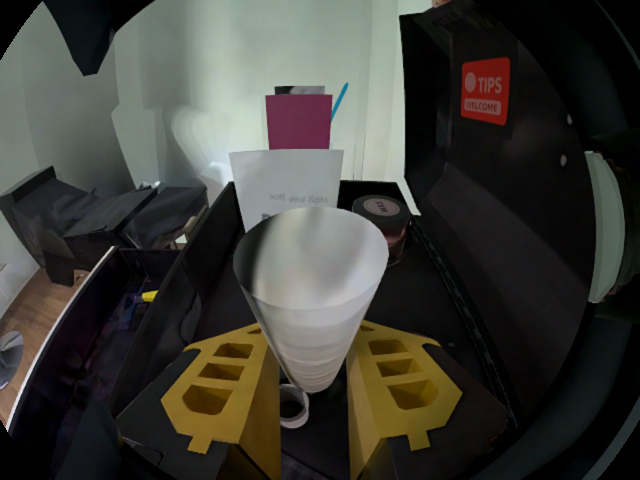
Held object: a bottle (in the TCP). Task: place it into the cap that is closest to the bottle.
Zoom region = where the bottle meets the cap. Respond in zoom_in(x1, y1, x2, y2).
zoom_in(210, 270, 380, 440)
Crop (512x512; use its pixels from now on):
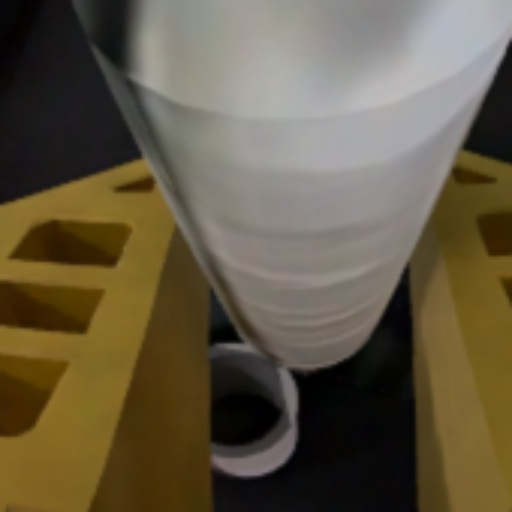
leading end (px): (303,331)
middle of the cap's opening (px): (232,399)
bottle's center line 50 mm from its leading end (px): (304,239)
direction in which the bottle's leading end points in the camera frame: [-0.03, 0.72, 0.70]
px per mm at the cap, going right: 5.5
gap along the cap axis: 5 mm
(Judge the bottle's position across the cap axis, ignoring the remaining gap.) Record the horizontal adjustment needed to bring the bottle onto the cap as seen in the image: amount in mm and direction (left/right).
15 mm left
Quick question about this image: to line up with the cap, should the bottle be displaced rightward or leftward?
It should be displaced leftward.
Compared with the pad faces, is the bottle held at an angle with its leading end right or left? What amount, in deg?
left, 1°
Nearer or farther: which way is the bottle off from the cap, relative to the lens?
Farther
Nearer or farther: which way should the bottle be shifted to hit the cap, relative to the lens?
Nearer
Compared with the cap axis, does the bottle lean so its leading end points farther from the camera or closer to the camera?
farther
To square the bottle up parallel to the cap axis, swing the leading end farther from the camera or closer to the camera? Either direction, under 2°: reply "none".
closer
